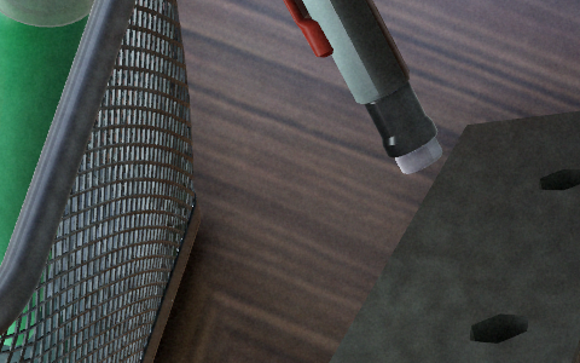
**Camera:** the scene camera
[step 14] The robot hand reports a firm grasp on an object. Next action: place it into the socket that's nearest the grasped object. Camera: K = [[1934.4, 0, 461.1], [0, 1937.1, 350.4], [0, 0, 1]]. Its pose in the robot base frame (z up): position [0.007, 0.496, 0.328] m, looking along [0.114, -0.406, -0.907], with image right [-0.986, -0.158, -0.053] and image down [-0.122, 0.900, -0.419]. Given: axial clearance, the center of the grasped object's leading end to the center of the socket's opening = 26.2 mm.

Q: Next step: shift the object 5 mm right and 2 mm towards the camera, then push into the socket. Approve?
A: Not yet. Swing the object's rear end 14 deg right and 8 deg towards the camera, pivoting on its leading end. Then make that move, and slide it straight in.
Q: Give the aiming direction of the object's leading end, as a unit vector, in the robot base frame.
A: [-0.52, 0.57, -0.64]
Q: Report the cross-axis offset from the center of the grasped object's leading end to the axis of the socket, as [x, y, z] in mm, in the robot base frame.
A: [-5.3, -0.1, 1.8]
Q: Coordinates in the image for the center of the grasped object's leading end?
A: [423, 164]
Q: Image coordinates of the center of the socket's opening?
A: [499, 328]
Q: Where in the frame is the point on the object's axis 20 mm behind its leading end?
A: [356, 36]
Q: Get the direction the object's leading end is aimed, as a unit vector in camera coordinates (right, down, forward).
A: [0.45, 0.84, 0.29]
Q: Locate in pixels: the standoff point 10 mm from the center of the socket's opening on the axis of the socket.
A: [484, 266]
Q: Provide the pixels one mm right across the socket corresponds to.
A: 6.9
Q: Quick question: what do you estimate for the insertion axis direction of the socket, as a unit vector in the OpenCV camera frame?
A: [0.21, 0.88, 0.43]
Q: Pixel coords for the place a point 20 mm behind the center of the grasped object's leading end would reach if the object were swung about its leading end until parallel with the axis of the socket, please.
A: [391, 28]
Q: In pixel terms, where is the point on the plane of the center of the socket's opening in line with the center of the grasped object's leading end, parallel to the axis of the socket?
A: [463, 329]
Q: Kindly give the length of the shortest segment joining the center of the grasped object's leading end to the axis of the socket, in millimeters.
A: 6 mm
